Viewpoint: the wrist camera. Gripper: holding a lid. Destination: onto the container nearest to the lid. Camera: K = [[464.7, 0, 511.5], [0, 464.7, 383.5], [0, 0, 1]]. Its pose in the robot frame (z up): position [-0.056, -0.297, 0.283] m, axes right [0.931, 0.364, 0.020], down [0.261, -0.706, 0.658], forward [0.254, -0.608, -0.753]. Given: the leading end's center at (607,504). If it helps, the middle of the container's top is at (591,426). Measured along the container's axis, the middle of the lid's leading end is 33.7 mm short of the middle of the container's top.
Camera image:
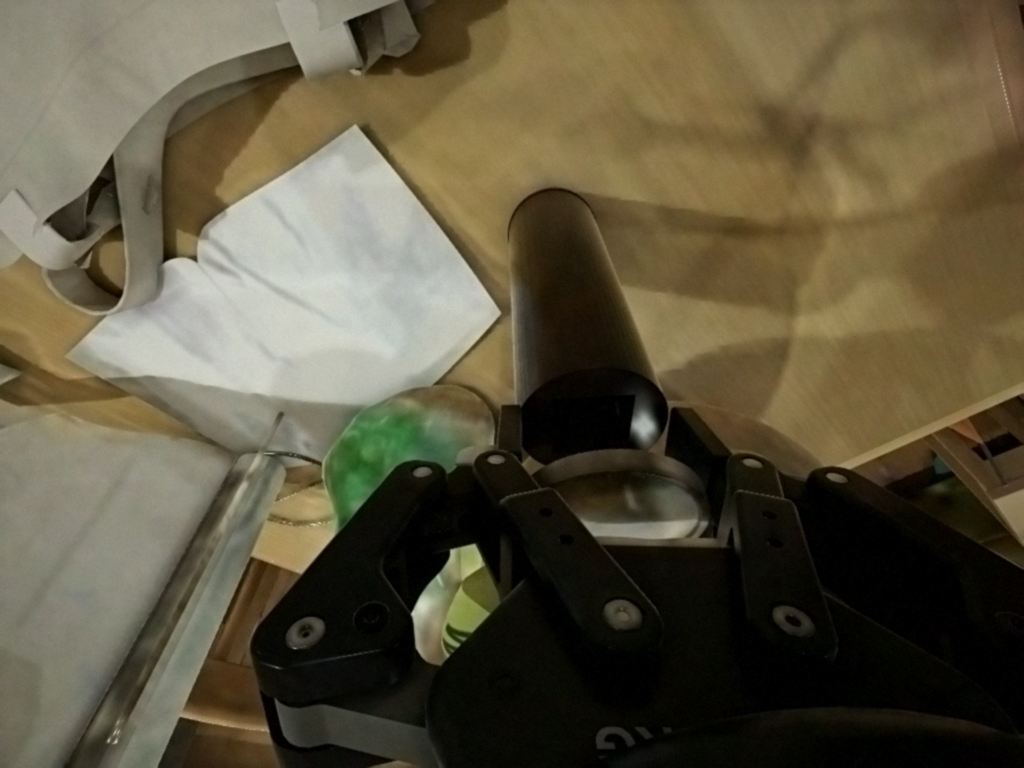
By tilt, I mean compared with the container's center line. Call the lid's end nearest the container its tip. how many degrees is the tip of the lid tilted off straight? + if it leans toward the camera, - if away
+3°
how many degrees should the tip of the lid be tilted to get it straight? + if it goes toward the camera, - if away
-3°
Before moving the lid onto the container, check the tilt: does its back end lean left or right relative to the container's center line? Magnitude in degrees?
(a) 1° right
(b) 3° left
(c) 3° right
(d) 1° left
b
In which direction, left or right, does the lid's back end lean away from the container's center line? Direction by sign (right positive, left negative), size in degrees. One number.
-3
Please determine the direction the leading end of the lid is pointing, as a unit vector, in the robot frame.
[0.02, 0.08, -1.00]
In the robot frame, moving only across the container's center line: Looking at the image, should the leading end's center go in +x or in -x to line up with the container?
+x
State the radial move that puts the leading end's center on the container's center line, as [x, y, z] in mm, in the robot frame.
[0.6, -0.6, 0.0]
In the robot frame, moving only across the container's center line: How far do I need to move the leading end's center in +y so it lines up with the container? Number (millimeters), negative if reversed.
-0.6
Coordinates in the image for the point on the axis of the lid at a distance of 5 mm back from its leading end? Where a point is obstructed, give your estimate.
(609,519)
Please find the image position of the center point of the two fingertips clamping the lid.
(591,426)
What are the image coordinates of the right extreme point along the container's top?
(669,411)
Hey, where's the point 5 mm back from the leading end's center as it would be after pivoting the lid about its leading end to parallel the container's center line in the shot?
(610,519)
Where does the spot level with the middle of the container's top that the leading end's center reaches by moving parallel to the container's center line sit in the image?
(590,424)
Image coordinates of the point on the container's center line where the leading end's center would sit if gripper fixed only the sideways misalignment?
(608,506)
